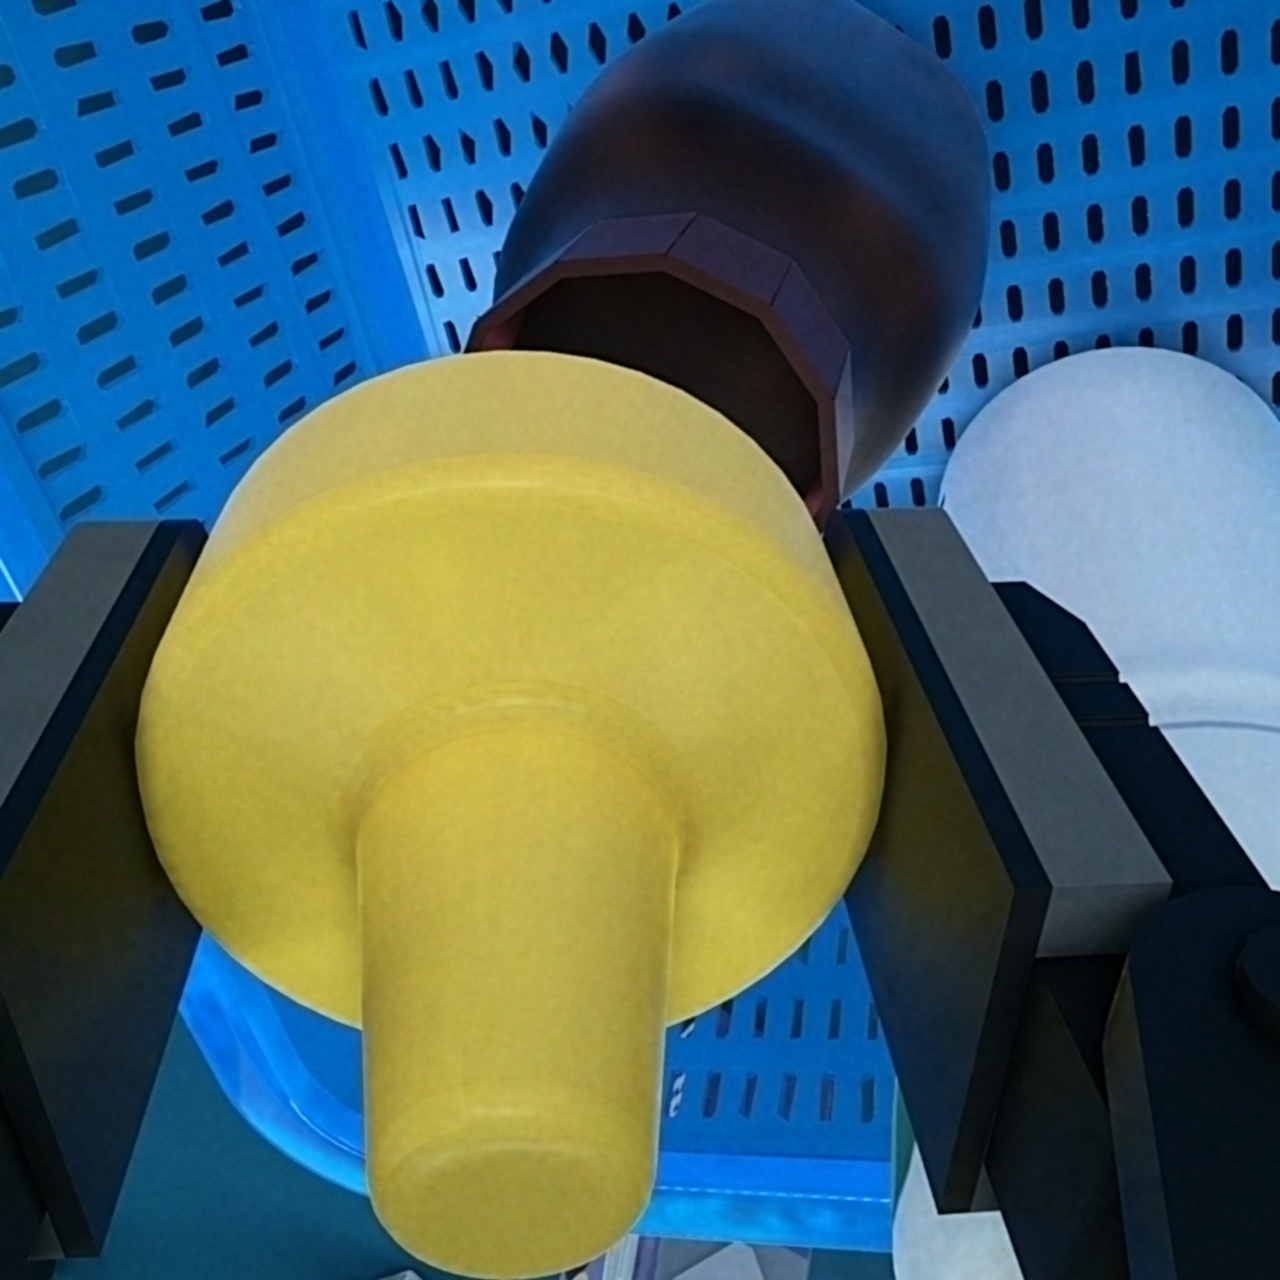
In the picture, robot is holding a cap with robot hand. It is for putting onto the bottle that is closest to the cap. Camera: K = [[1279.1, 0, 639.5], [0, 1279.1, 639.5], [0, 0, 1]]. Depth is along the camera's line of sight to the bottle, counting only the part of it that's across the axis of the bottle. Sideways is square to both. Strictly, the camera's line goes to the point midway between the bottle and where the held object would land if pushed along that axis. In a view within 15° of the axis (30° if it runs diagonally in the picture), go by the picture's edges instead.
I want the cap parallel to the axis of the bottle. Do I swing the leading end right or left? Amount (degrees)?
Right, 15.3 degrees
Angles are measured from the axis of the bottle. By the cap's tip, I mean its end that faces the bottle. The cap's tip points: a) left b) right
a
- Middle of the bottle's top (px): (636, 457)
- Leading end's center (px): (522, 652)
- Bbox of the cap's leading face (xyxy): [197, 348, 835, 886]
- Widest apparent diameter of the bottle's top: 407 px
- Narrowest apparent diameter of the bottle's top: 364 px
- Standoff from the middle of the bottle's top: 32 mm
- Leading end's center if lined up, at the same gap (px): (523, 652)
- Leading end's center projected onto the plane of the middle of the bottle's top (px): (636, 457)
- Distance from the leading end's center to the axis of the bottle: 0 mm
